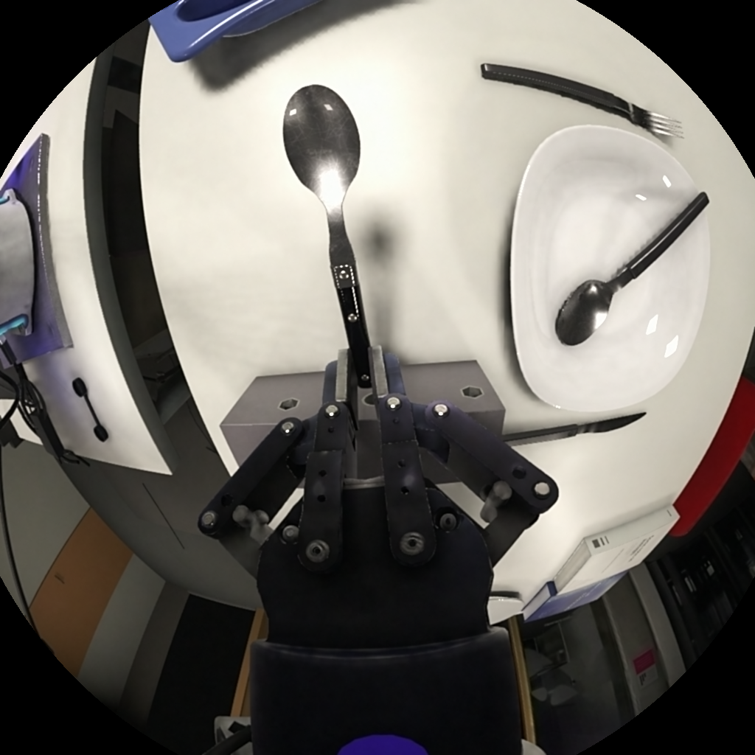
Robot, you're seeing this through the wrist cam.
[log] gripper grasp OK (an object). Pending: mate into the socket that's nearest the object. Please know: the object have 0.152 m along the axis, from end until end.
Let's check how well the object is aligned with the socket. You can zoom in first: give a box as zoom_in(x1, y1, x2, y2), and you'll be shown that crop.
zoom_in(300, 320, 430, 450)
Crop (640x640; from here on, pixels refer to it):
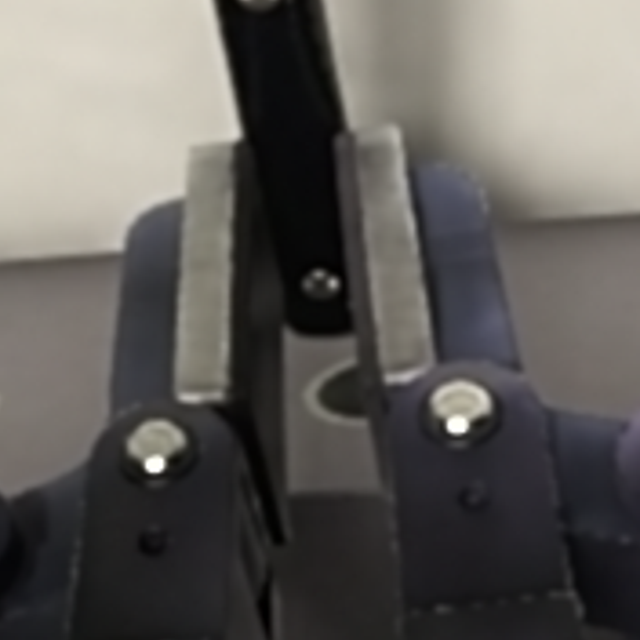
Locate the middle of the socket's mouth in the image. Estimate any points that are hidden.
(386, 389)
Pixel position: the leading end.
(336, 330)
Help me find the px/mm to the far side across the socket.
4.2
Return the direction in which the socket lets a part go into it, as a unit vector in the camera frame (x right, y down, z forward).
[0.10, 0.88, 0.46]
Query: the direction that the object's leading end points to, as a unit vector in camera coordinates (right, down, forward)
[0.11, 0.68, 0.72]
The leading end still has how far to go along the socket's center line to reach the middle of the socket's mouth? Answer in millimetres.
12 mm
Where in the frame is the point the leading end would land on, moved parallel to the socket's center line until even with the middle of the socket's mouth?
(347, 412)
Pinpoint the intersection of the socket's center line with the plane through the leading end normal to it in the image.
(376, 308)
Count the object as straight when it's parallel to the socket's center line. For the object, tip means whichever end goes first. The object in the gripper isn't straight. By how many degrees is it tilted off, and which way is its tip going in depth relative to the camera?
18.6°, tip away from the camera
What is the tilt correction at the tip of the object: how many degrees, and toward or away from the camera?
18.6° toward the camera
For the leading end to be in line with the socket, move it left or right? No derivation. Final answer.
right
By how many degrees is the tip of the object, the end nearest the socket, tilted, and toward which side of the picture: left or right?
2.5° to the right
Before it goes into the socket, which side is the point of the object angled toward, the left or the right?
It's angled toward the right.
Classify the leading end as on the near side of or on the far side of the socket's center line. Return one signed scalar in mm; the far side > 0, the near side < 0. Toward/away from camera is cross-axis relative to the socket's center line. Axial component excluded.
-4
